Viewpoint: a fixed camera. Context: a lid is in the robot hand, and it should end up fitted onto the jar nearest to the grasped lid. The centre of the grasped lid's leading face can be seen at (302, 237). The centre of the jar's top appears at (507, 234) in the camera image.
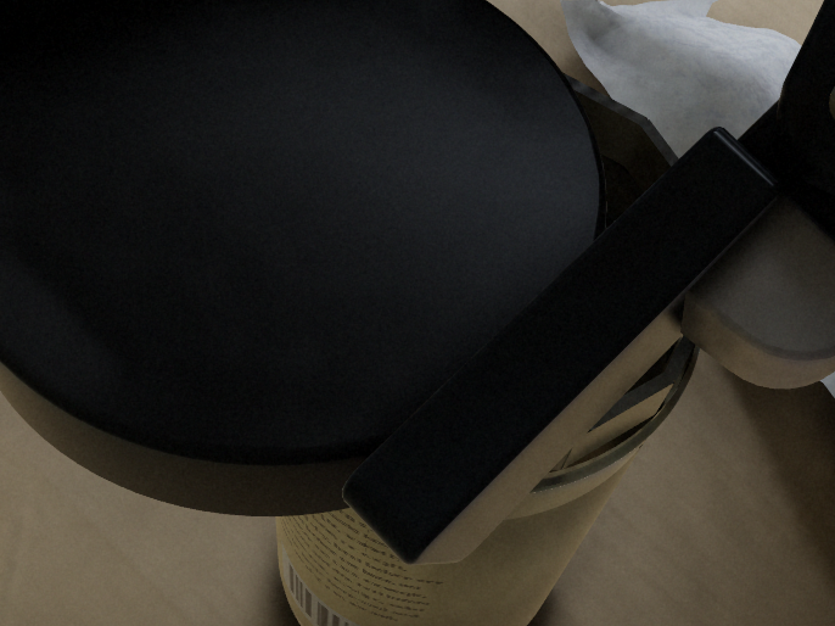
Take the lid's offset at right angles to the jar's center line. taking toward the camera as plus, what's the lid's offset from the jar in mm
+6.0 mm
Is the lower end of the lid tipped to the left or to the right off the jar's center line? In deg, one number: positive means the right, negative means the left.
0
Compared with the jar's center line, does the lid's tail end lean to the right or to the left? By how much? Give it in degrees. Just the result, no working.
0°
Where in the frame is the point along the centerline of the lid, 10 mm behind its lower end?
(302, 176)
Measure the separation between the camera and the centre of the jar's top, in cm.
11.9 cm
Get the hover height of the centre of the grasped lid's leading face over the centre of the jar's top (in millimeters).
4.8 mm
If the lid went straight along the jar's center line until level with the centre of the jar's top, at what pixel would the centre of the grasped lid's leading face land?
(302, 264)
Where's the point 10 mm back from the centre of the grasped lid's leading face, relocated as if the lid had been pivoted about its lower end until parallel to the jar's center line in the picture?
(302, 175)
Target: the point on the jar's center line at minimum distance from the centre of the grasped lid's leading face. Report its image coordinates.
(514, 208)
